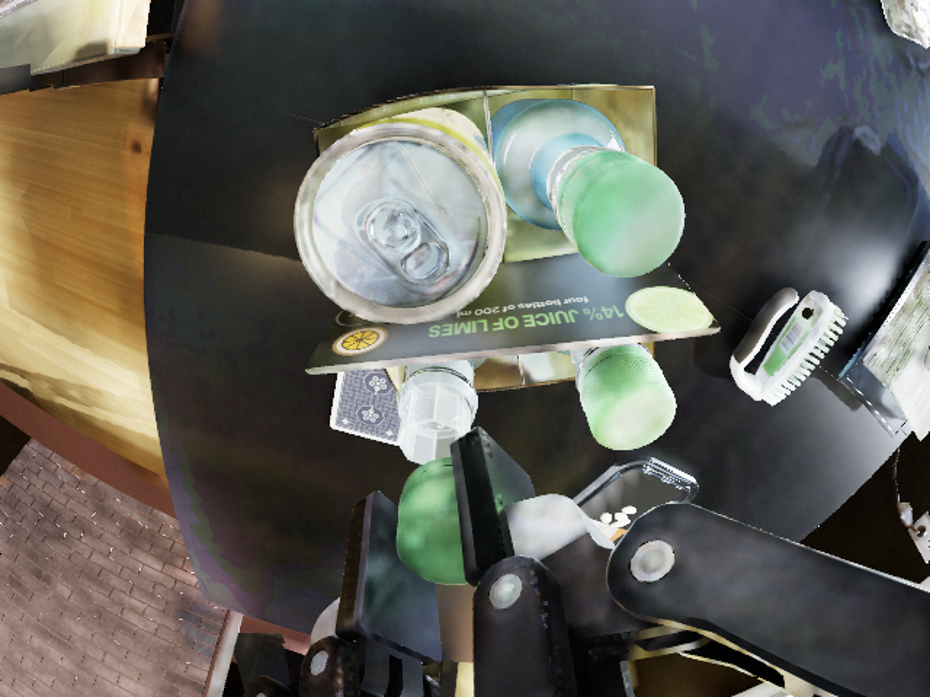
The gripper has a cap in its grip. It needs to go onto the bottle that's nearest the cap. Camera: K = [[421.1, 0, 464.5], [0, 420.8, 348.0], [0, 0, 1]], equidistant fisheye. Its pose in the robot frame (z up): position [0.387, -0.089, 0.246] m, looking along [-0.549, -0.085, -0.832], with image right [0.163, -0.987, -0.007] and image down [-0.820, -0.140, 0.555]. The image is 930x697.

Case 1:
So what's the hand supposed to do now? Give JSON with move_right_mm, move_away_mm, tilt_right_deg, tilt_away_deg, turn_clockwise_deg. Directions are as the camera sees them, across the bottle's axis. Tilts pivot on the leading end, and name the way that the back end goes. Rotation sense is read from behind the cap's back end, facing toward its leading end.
{"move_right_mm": -6.0, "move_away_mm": 2.1, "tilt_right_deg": -2, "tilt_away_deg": 14, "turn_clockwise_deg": 0}
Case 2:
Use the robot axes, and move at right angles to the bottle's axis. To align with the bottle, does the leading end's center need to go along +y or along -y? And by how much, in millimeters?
+y, 6 mm
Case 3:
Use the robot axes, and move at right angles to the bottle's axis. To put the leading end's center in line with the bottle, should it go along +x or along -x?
-x
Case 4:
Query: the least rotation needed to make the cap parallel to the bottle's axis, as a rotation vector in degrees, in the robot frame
[-1, -14, 0]
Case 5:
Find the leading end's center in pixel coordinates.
(453, 497)
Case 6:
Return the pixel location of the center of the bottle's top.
(433, 444)
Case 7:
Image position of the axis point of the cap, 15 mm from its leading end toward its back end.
(454, 540)
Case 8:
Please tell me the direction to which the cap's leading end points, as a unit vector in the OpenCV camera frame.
[-0.04, -0.34, 0.94]
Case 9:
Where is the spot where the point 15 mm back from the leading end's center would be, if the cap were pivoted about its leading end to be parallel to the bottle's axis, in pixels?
(451, 549)
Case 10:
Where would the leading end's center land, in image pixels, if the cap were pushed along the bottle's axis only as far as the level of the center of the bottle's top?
(455, 440)
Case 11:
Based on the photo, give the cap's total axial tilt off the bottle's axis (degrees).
14°
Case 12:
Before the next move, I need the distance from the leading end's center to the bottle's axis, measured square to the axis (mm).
6 mm
